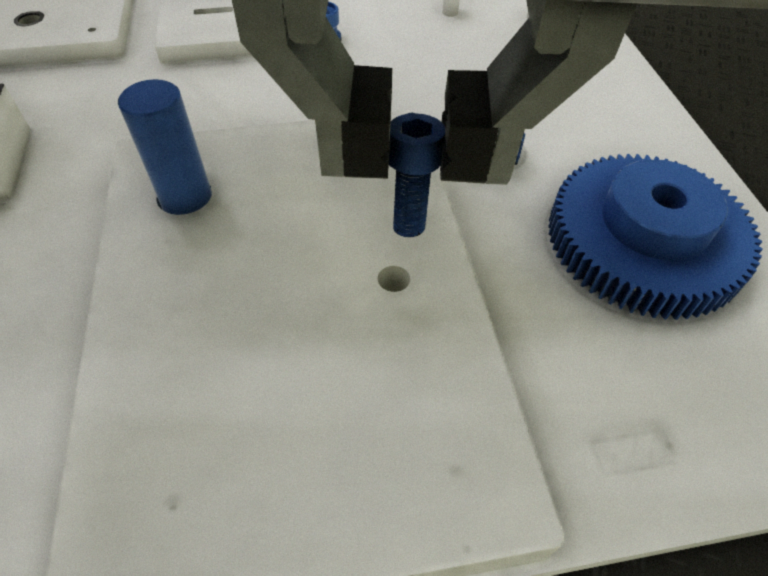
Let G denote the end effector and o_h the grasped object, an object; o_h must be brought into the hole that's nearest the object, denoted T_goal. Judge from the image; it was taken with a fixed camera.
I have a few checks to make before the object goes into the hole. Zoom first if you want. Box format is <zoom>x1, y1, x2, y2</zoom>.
<zoom>280, 100, 490, 310</zoom>
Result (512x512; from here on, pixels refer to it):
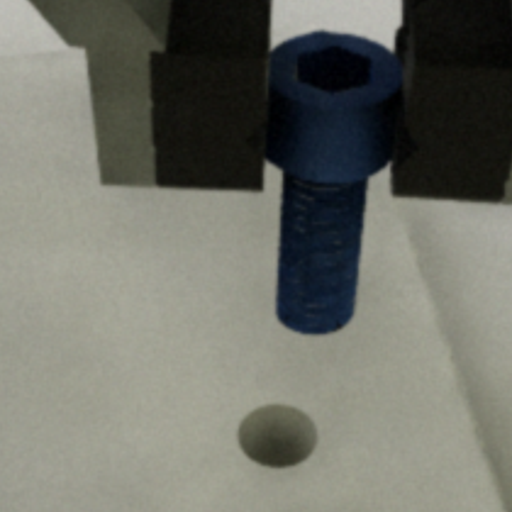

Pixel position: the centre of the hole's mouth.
[277, 434]

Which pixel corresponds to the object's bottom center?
[314, 309]

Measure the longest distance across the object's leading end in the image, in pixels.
79

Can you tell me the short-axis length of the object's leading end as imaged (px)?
52

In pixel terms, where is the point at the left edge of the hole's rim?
[238, 432]

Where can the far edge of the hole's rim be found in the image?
[279, 404]

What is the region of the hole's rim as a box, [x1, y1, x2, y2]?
[238, 404, 317, 466]

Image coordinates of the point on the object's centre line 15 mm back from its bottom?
[324, 189]

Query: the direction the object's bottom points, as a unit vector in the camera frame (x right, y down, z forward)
[-0.03, 0.68, 0.73]

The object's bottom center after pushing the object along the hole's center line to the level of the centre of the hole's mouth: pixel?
[306, 434]

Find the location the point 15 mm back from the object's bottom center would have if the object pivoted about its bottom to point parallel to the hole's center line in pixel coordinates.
[322, 200]

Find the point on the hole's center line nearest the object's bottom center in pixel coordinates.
[282, 310]

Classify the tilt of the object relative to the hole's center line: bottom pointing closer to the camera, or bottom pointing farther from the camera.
Closer

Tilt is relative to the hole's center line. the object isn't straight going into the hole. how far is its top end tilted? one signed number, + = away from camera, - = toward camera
+6°

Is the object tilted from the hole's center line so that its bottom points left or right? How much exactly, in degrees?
1 deg left
